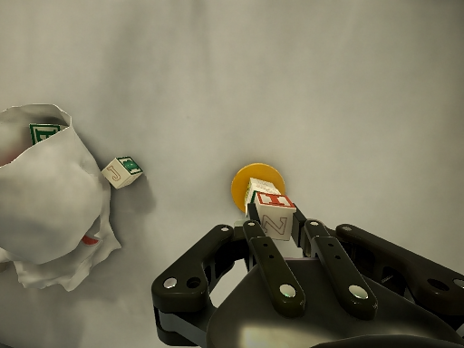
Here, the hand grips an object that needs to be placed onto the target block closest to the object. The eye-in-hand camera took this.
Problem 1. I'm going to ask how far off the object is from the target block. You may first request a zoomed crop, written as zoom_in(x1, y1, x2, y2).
zoom_in(210, 160, 310, 260)
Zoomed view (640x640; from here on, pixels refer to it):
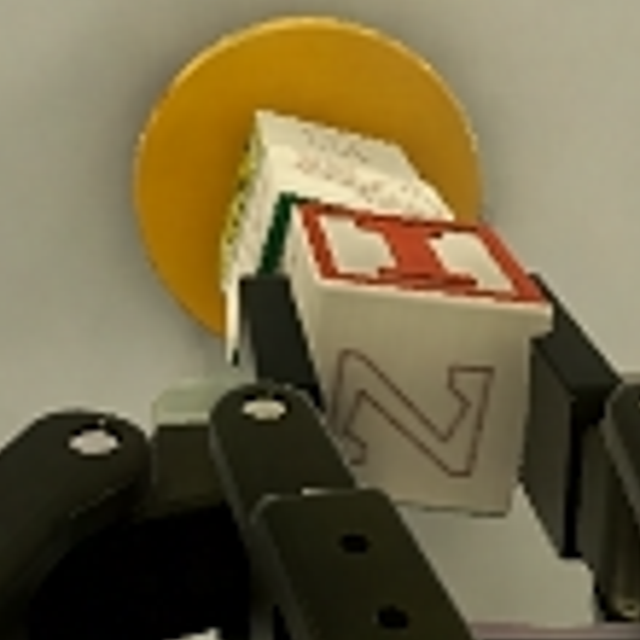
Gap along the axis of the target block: 1.3 mm
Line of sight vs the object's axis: 26°
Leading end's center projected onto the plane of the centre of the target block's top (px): (374, 302)

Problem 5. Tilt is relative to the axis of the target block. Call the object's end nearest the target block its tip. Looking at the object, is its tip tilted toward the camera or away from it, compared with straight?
toward

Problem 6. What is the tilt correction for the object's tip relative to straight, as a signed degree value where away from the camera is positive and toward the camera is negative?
+3°

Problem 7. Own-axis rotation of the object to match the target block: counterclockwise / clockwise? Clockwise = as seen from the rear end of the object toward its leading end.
Clockwise
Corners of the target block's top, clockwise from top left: (277, 186), (472, 237), (414, 416), (225, 367)

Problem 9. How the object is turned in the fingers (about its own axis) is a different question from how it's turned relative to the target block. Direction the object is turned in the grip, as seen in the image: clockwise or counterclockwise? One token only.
clockwise

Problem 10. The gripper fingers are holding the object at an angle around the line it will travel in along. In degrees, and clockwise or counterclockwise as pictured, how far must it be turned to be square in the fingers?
8 degrees, counterclockwise
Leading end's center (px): (375, 306)
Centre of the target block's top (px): (346, 303)
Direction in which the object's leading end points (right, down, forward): [0.03, -0.23, 0.97]
